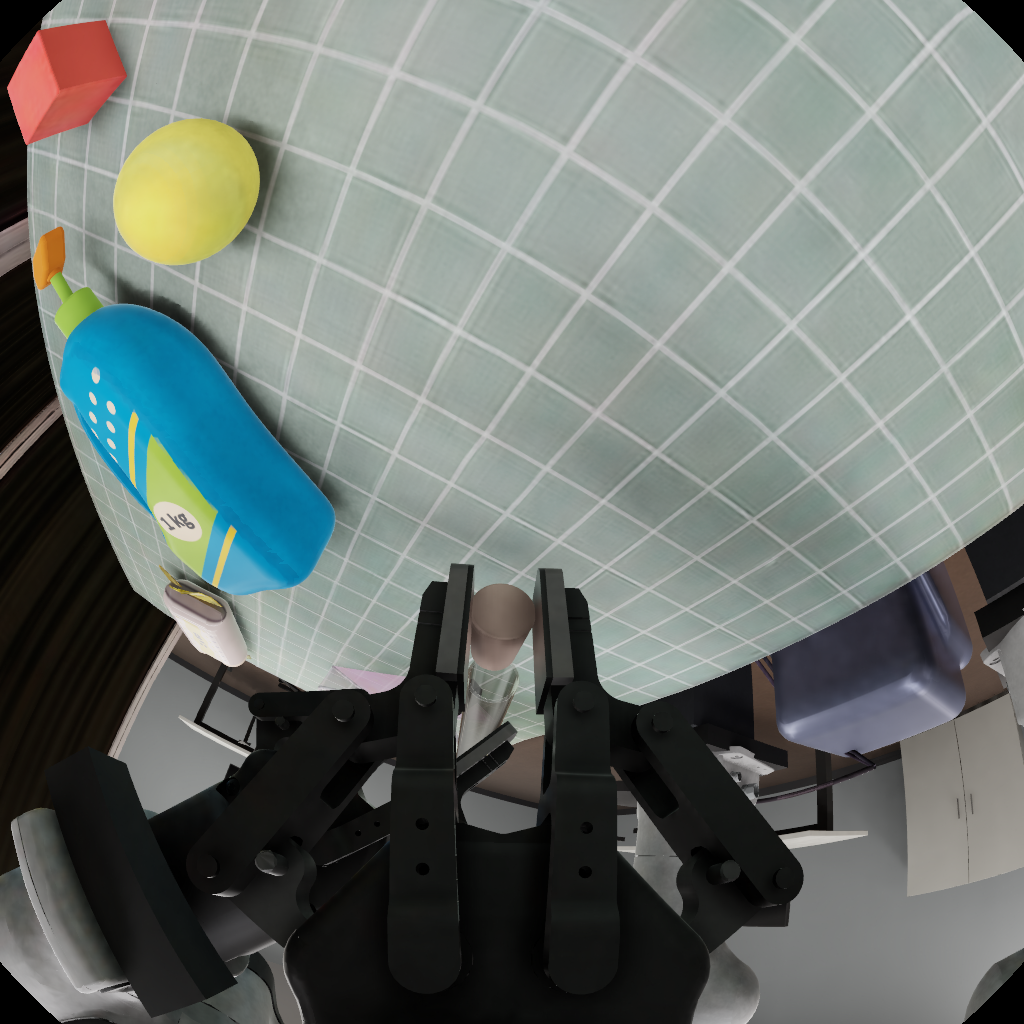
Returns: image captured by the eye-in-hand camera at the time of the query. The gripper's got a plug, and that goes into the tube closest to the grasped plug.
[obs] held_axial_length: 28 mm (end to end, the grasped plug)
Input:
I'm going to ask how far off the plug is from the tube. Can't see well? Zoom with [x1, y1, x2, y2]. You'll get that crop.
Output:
[430, 580, 570, 720]
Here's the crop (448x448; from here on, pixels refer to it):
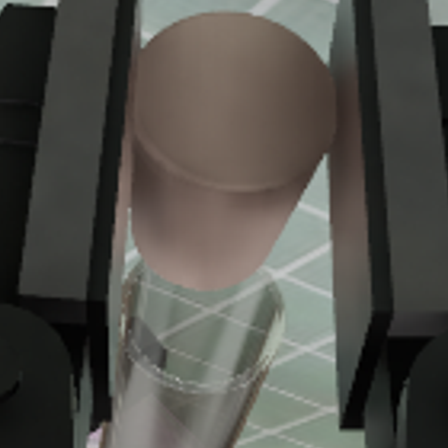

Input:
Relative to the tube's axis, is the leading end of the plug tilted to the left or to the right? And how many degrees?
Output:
0°

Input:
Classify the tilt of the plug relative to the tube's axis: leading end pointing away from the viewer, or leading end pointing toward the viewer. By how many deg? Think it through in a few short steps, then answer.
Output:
If it were straight, the plug would be seen about 24° from end-on
It's seen about 27° from end-on
Its back end leans 27 - 24 = 3° away from the viewer, so its leading end points toward the viewer
Final answer: 3° toward

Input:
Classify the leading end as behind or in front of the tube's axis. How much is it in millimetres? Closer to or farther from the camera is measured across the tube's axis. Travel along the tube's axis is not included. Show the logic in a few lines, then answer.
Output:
Leading end at [202, 226], tube at [202, 311]
Gap along the axis ≈ 13.2 mm
Pushed straight in, it lands at [191, 272]
Its miss has a component of 35.1 px away from the viewer
Scale that way ≈ 8.05 px/mm
Offset = 35.1 / 8.05 = 4.4 mm
Final answer: 4.4 mm behind
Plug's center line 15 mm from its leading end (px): [218, 160]
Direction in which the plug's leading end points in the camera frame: [-0.14, 0.68, 0.72]
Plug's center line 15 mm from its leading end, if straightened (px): [217, 165]
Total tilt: 2°
